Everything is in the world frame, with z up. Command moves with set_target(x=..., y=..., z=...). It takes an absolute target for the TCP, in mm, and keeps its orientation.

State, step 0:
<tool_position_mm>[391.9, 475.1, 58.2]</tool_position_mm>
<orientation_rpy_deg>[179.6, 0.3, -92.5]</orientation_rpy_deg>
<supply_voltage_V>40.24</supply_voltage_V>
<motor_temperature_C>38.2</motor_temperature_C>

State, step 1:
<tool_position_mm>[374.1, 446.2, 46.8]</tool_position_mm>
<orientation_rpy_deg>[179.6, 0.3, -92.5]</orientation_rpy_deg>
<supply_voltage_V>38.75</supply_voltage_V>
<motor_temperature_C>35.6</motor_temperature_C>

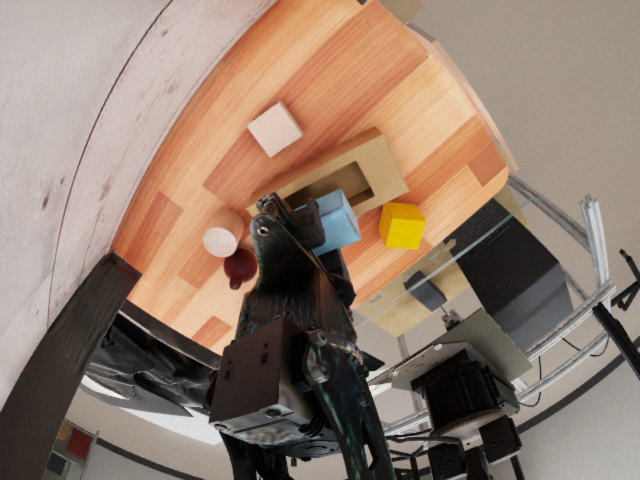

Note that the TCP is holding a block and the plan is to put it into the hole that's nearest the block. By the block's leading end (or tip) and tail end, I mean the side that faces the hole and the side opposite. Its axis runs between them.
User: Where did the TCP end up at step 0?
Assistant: [391.9, 475.1, 58.2]

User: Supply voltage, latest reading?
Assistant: 38.75 V

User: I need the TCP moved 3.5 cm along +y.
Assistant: set_target(x=374.1, y=481.2, z=46.8)
